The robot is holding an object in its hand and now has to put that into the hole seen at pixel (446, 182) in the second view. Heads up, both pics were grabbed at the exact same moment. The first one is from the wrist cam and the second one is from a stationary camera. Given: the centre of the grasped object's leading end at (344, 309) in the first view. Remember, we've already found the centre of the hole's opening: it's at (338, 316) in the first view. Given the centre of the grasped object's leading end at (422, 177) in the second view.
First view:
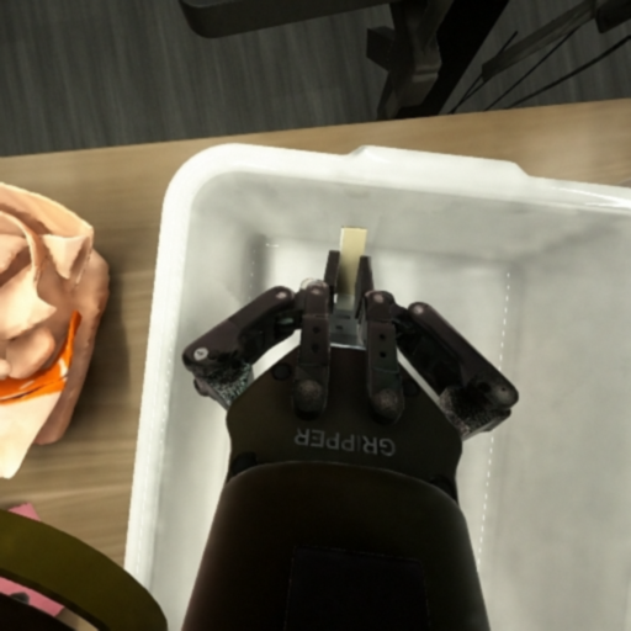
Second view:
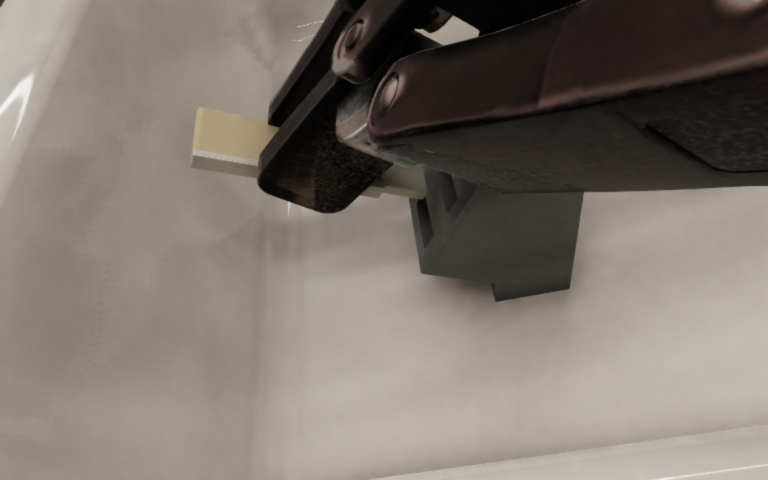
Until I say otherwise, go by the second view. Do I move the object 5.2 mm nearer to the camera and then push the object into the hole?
No. Tilt the object's tail end 2.2° further from the camera, pivoting on its leading end. Twist it 4.3° anticlockwise, as seen from its tail end. Then make that move, and guide it straight in.
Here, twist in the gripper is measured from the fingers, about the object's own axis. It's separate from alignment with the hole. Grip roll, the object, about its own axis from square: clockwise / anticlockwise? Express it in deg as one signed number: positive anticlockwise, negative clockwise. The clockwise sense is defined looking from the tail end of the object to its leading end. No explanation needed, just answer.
-0.5
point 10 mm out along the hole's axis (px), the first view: (340, 303)
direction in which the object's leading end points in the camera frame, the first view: [-0.05, 0.86, 0.51]
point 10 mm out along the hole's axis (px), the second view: (409, 175)
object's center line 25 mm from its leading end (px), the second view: (327, 160)
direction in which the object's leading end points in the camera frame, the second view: [0.93, 0.13, 0.35]
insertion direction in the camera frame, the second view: [0.94, 0.14, 0.32]
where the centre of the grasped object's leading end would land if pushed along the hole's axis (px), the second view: (438, 181)
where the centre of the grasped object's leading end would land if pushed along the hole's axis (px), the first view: (343, 314)
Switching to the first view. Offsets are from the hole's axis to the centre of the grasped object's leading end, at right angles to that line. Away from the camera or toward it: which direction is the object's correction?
Toward the camera.
